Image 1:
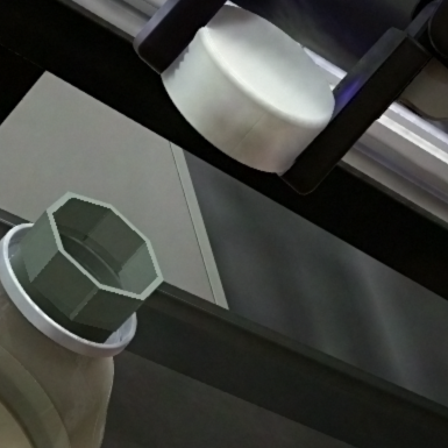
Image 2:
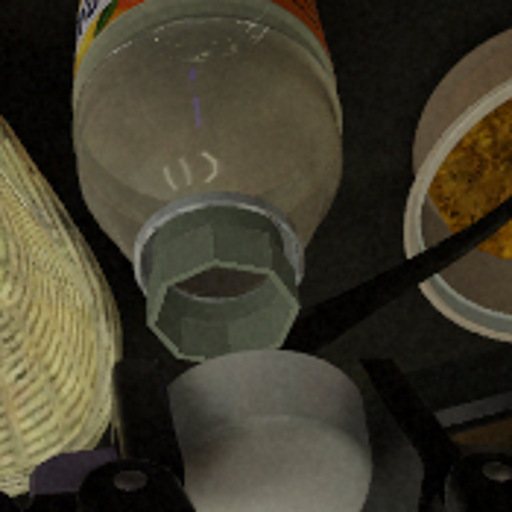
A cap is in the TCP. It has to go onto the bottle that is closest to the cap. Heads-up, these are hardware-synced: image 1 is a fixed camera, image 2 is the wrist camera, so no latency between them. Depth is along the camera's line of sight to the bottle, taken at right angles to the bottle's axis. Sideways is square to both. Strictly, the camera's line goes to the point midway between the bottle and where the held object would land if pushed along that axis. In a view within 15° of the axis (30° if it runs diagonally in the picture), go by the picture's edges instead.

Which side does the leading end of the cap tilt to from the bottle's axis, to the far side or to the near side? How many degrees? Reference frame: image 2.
far side, 1°
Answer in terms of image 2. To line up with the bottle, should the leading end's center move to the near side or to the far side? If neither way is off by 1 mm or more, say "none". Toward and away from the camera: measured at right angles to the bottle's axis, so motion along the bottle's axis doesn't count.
far side
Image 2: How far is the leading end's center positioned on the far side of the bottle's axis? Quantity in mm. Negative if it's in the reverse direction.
-11.6
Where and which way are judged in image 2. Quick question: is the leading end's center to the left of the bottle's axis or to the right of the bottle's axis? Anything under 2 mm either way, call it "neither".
right
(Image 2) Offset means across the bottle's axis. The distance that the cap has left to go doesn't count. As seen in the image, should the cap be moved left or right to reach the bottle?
Left
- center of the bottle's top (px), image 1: (106, 245)
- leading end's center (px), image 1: (228, 110)
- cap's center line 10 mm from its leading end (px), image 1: (258, 75)
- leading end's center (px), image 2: (257, 423)
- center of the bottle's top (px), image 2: (224, 316)
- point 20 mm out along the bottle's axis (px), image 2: (232, 399)
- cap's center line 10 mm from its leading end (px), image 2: (262, 474)
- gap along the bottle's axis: 35.0 mm
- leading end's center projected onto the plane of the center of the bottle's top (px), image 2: (239, 269)
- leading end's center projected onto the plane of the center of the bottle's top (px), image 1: (126, 222)
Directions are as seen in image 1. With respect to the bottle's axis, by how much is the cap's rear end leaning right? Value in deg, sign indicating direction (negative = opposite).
-1
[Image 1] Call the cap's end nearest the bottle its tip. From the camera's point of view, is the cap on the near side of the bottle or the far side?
The far side.
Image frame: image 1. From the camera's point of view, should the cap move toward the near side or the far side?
Toward the near side.
